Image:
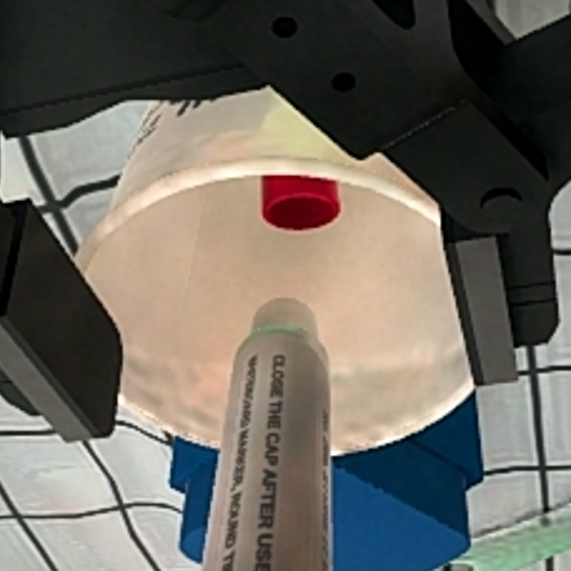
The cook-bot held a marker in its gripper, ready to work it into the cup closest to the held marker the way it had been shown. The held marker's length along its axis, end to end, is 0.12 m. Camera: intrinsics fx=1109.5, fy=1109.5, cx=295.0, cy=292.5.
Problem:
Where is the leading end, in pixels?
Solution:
(284, 326)

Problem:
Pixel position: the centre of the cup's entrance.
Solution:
(283, 331)

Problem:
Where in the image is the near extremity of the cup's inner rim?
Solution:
(292, 173)

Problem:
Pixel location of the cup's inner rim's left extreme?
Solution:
(79, 320)

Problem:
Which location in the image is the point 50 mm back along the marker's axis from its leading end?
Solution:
(271, 506)

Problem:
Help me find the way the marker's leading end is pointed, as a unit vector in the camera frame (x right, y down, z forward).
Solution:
[0.03, -0.43, 0.90]

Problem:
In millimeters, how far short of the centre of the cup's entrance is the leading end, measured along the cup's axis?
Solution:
3.1 mm

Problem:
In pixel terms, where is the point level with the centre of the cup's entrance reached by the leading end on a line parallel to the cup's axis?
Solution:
(285, 313)

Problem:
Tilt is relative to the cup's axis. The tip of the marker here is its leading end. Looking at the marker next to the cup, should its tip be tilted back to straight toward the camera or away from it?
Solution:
Its tip should be tilted back toward the camera.

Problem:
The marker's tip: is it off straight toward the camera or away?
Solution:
Away, by 20°.

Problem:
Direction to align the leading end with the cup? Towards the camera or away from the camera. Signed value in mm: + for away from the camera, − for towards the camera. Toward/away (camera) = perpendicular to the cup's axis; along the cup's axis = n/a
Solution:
4.7

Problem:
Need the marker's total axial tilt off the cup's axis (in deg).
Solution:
20°
